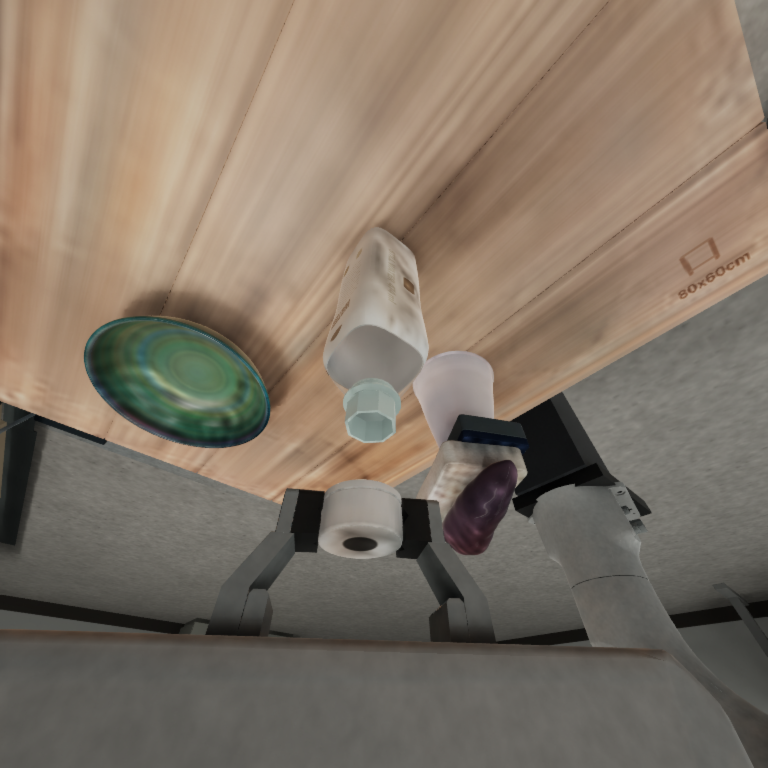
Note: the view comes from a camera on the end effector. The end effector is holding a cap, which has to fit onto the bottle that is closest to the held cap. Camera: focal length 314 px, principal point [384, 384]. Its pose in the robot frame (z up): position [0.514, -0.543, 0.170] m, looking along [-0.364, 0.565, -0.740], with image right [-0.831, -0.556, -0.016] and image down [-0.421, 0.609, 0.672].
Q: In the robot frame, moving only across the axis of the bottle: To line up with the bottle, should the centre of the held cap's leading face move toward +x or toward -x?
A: -x

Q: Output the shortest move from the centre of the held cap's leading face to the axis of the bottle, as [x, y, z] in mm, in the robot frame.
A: [-1.3, -0.8, 0.0]

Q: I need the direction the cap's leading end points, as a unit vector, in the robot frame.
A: [0.02, 0.01, -1.00]

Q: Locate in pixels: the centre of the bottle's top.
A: [370, 427]

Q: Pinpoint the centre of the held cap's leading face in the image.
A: [362, 499]

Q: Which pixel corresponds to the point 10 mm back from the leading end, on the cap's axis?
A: [361, 524]

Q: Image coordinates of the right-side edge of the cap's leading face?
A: [401, 500]

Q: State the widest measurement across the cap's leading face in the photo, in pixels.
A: 78

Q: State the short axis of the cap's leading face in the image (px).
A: 39

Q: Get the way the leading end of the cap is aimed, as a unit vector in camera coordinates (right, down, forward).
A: [0.00, -0.67, 0.74]

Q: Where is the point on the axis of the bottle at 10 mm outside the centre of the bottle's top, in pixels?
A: [369, 443]

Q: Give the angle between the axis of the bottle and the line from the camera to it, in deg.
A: 50

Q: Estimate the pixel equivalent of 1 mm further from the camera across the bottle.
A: 1.3

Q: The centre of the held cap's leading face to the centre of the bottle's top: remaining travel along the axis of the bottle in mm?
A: 38.0 mm

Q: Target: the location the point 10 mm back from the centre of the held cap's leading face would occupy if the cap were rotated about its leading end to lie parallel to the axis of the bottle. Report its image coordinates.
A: [360, 524]

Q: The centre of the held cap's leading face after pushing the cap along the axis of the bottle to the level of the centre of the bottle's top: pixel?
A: [367, 427]
